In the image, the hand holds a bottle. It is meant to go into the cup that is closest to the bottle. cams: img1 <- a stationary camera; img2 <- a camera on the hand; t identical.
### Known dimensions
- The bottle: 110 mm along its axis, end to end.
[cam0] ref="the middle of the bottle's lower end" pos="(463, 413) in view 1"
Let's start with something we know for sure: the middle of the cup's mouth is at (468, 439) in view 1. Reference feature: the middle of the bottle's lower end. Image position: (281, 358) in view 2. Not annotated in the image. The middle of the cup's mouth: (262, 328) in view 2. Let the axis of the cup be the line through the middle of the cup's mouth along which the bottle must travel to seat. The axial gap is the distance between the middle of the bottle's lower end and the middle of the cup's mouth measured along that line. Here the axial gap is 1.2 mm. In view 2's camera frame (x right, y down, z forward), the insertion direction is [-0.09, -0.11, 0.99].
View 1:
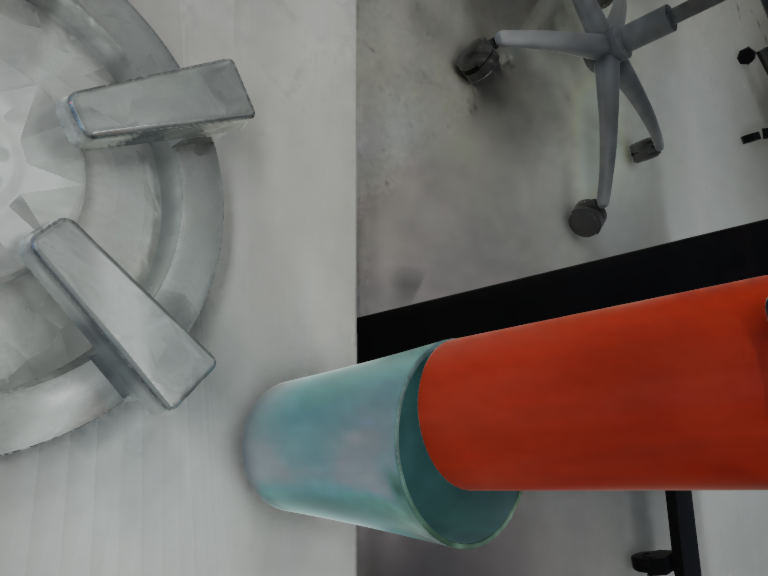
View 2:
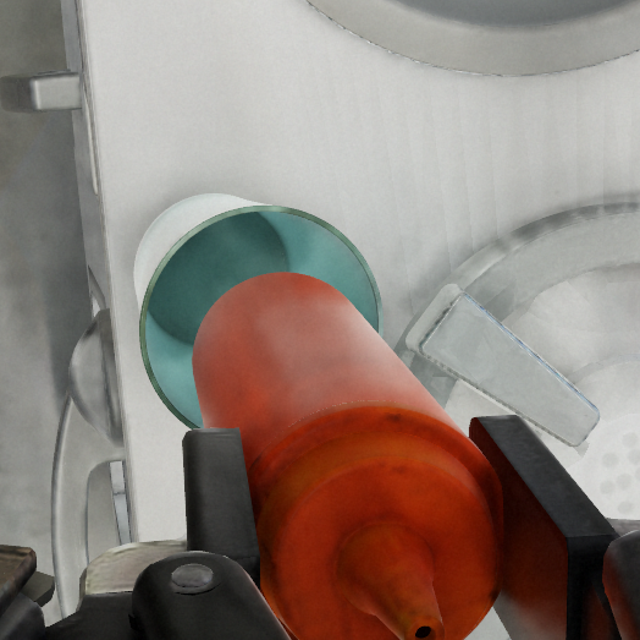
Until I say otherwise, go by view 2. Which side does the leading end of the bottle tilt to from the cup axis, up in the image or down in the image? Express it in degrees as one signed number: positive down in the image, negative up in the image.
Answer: -2
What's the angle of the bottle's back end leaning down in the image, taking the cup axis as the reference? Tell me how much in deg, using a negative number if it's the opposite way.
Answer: +2
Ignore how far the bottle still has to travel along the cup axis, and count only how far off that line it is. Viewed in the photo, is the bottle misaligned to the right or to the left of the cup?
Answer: Right
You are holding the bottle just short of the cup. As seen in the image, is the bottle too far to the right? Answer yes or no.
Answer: Yes
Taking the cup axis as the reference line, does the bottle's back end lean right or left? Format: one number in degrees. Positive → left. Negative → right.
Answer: +3
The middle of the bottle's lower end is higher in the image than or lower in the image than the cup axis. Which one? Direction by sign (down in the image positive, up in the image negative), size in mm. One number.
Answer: +5.6
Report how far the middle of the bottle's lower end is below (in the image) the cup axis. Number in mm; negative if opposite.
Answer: +5.6
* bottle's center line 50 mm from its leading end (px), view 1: (689, 389)
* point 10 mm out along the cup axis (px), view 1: (503, 438)
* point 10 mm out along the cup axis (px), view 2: (272, 340)
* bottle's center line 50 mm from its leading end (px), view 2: (325, 448)
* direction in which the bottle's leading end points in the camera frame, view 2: [-0.03, -0.15, 0.99]
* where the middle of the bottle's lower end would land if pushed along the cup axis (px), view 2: (279, 357)
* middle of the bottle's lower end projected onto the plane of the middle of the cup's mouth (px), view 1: (459, 413)
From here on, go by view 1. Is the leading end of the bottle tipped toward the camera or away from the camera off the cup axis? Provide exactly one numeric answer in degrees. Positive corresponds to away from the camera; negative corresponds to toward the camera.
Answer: -4
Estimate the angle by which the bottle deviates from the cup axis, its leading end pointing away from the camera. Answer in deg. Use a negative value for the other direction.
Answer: -4
